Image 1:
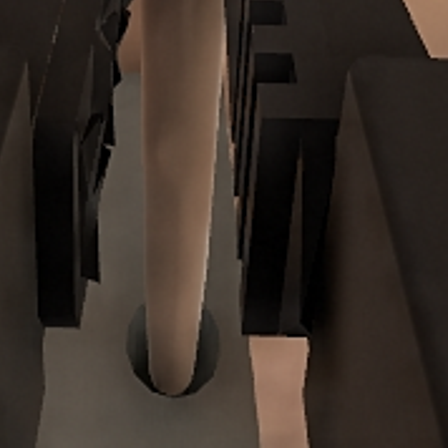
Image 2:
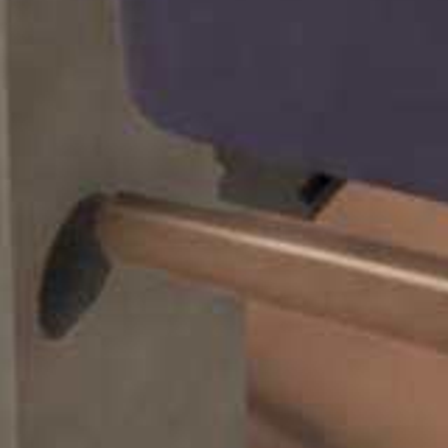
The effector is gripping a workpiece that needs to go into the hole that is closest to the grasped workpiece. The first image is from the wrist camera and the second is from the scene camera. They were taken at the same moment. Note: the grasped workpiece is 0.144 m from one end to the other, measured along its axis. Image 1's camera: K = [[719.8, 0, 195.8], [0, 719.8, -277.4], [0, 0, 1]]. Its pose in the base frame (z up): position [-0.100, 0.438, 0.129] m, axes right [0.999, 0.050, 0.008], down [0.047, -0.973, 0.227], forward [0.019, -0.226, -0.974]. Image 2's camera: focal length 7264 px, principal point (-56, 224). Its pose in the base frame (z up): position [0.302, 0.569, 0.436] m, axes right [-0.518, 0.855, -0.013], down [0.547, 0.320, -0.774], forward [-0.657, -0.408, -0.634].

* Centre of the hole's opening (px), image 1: (172, 342)
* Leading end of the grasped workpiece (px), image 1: (171, 374)
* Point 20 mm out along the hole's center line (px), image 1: (179, 222)
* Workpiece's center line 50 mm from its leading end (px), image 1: (180, 71)
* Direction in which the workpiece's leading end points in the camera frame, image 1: [-0.03, 0.94, 0.34]
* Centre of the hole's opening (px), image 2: (78, 264)
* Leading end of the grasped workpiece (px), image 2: (102, 221)
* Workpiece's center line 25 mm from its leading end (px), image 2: (371, 288)
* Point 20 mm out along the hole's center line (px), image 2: (290, 343)
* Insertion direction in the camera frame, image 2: [-0.86, -0.32, 0.41]
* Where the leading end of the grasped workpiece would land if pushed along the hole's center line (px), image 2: (79, 213)
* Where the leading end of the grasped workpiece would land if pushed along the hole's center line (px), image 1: (170, 387)
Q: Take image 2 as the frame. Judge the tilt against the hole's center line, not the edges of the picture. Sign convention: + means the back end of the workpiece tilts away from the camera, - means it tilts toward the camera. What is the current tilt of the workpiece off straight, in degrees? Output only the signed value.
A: -4.0
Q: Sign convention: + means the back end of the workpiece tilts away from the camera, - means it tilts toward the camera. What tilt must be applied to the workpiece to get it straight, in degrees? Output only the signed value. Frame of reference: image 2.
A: +4.0
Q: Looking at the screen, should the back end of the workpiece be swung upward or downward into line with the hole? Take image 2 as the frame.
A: downward
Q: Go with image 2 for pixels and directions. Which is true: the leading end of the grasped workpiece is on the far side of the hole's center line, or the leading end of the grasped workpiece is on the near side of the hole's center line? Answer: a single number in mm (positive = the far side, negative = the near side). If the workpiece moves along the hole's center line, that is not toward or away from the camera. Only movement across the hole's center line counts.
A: -3.6
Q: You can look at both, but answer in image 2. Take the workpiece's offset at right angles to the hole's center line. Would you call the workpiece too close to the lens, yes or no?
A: Yes
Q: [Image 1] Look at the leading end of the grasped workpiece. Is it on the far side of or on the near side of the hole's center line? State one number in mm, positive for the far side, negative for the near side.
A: -5.4
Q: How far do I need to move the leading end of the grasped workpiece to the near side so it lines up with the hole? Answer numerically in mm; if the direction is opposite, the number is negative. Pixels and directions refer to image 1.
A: -5.4
